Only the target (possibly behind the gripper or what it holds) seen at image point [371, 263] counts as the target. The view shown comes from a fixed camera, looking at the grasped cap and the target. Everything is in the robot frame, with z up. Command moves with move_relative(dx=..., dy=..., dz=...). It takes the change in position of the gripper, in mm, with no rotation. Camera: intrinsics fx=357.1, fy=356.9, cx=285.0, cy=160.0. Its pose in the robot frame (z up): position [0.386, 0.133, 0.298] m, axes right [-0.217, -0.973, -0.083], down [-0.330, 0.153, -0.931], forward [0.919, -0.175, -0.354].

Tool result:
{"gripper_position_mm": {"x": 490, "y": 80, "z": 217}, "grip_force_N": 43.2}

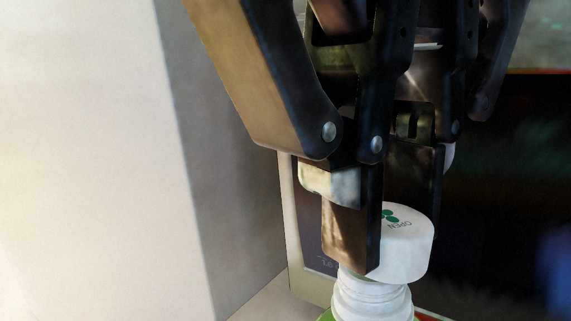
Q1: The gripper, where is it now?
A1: {"x": 490, "y": 80, "z": 217}
